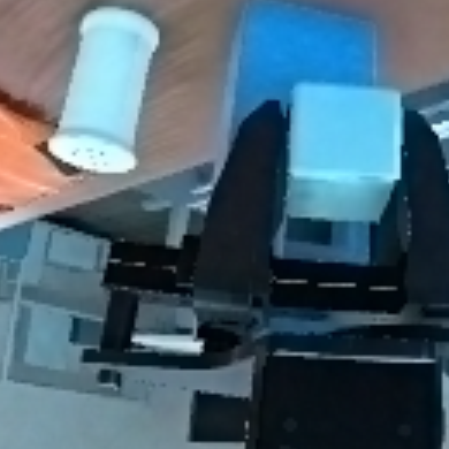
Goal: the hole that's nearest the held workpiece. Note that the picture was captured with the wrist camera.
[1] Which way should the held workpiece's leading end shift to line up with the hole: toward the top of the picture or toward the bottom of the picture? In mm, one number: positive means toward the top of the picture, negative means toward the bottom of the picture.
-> 1
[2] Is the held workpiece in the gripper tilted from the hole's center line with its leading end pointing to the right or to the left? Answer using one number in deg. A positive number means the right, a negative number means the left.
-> 13.2
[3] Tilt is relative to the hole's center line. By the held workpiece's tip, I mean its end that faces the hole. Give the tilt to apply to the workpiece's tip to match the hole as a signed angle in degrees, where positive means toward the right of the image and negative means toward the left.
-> -13.2°
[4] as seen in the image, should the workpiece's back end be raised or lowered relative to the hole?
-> it should be lowered.
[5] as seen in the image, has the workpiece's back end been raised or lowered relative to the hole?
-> it's been raised.
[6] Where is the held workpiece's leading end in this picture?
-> [336, 176]
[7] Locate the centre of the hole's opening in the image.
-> [300, 191]
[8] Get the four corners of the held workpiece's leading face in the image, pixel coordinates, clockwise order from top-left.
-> [291, 130], [384, 137], [384, 225], [284, 218]
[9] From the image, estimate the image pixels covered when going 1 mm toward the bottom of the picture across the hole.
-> 3.4
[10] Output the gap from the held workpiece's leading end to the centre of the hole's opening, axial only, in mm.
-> 17 mm
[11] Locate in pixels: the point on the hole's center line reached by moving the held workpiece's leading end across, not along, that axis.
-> [318, 172]
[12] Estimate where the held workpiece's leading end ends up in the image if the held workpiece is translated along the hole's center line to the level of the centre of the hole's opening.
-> [317, 194]
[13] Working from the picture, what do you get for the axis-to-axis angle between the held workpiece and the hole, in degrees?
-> 14.7 deg
